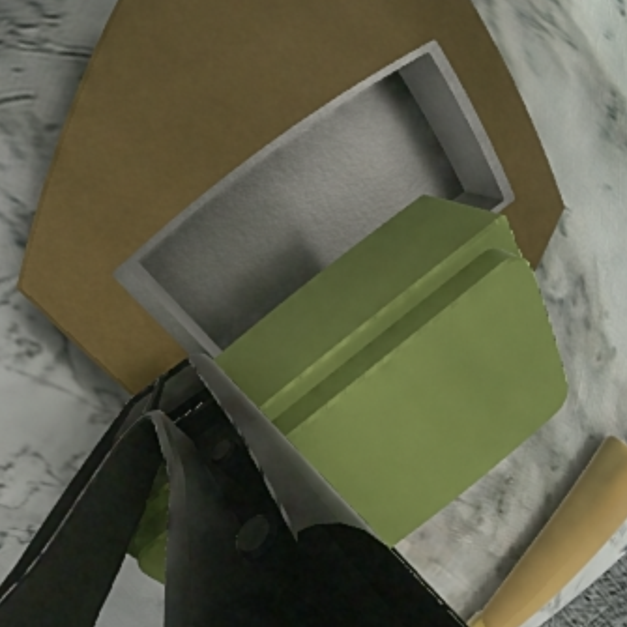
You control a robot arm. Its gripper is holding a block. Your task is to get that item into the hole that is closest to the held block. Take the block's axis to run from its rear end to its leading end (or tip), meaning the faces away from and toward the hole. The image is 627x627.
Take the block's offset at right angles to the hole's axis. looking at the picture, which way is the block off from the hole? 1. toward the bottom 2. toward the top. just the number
1
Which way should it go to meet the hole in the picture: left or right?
Right
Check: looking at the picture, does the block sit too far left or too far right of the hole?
Too far left
